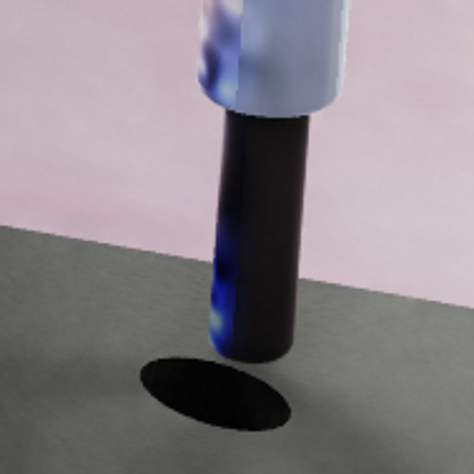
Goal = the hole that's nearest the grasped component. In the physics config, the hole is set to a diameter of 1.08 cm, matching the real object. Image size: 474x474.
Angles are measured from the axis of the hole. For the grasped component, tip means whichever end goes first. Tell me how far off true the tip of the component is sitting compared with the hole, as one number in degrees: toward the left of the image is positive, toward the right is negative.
-11.6°
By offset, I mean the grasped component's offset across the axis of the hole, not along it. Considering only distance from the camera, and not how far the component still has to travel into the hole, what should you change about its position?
Move it closer to the camera
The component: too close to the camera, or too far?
Too far
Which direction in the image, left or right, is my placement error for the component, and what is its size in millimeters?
Right, 1.5 mm
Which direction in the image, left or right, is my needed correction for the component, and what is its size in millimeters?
Left, 1.5 mm
